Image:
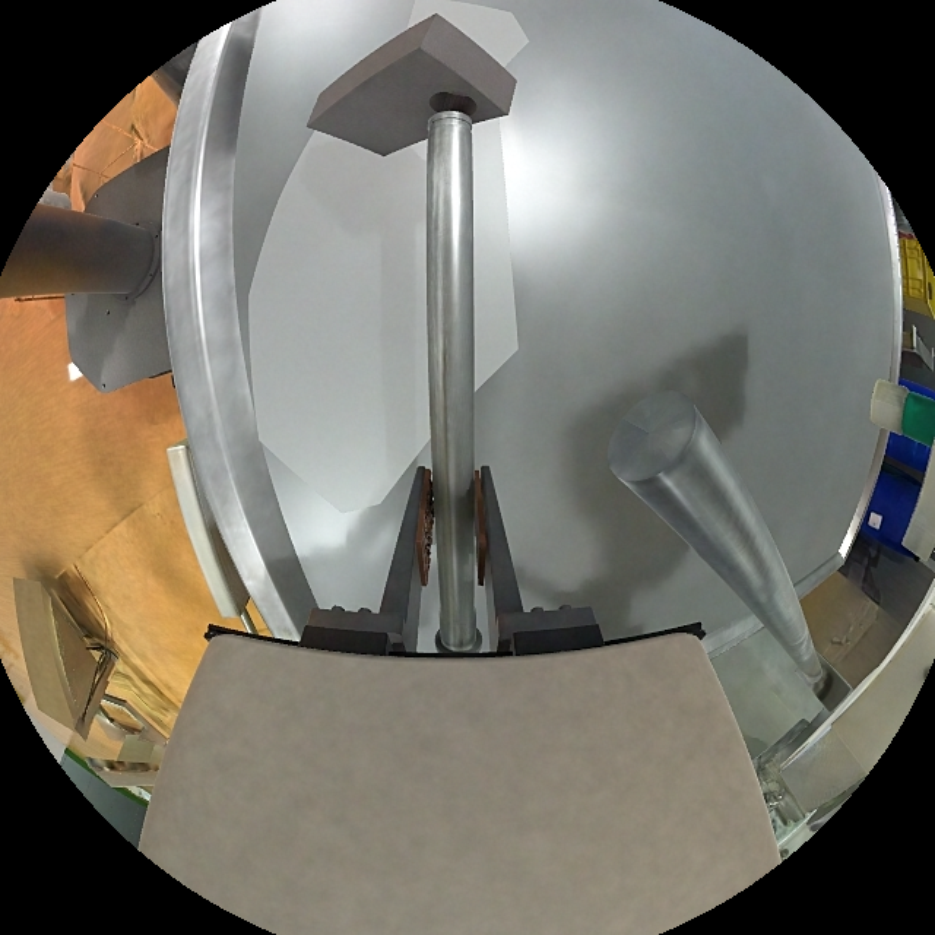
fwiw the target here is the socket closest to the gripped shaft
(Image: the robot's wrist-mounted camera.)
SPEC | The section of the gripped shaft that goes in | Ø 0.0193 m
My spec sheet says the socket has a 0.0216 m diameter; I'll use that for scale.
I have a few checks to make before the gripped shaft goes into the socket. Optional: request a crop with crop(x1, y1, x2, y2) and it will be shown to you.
crop(370, 70, 540, 240)
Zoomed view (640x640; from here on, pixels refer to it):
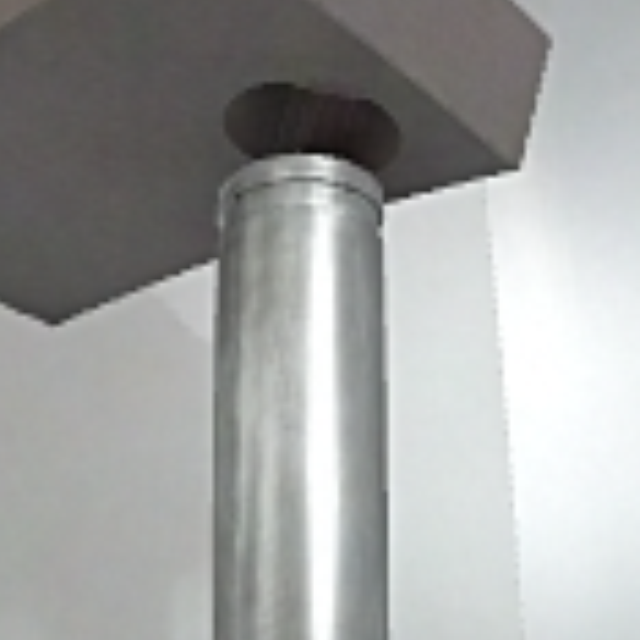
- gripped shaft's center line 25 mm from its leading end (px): (300, 352)
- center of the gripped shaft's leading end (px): (300, 192)

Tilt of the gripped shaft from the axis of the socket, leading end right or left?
left

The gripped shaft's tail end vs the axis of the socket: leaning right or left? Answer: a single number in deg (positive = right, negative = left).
11
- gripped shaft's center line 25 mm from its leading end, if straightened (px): (257, 349)
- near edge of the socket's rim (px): (326, 83)

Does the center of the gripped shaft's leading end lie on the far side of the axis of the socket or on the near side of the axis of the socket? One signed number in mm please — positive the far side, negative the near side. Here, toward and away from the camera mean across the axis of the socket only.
1.5
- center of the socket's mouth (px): (312, 131)
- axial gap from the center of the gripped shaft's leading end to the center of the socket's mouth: 9.5 mm
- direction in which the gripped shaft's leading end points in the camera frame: [-0.01, -0.93, -0.36]
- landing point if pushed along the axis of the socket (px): (316, 139)
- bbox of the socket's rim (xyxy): [222, 80, 402, 178]
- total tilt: 11 deg
